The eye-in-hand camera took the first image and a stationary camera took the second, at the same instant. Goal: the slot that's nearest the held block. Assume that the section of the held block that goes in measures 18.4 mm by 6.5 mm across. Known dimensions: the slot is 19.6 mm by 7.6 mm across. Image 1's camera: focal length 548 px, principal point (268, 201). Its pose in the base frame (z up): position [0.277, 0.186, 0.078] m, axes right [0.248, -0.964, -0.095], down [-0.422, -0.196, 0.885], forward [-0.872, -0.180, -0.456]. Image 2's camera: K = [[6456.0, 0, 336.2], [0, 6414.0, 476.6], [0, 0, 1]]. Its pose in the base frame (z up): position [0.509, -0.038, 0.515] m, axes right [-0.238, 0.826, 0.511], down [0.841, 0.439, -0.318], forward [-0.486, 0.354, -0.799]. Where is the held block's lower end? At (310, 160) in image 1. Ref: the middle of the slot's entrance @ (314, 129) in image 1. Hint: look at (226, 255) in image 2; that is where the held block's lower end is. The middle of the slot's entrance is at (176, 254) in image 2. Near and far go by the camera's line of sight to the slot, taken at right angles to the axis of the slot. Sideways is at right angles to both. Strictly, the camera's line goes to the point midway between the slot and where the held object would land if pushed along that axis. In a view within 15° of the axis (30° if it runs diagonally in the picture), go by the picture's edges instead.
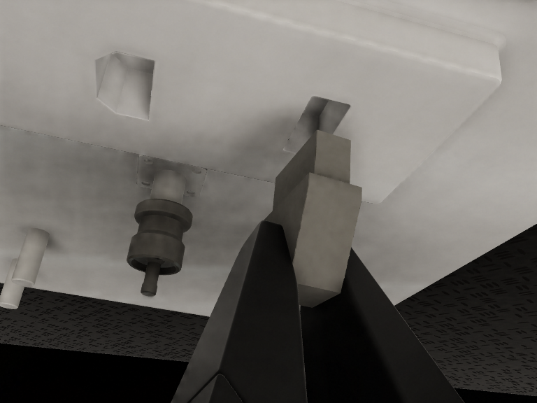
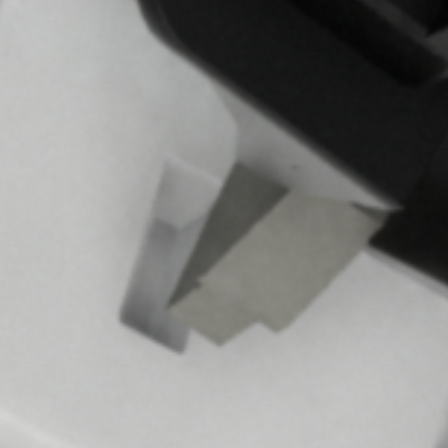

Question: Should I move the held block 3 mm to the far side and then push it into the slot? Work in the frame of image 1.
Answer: Not yet. Turn the held block 7 deg counterclockwise, as seen from its rear end. Then make that move, and guide it straight in.
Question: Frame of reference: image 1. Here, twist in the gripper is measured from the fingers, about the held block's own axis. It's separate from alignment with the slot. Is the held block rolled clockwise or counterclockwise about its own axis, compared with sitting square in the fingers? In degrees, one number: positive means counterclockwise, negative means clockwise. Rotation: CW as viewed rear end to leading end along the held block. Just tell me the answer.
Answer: 1
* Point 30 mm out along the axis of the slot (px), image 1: (304, 274)
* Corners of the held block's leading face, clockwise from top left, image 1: (316, 129), (351, 140), (305, 186), (275, 177)
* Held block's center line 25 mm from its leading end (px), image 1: (302, 290)
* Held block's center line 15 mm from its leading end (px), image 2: (305, 201)
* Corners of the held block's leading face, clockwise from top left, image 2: (233, 163), (287, 200), (219, 347), (164, 310)
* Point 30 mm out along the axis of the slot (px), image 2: (335, 143)
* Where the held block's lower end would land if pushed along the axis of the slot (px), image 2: (179, 287)
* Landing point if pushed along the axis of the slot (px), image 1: (313, 119)
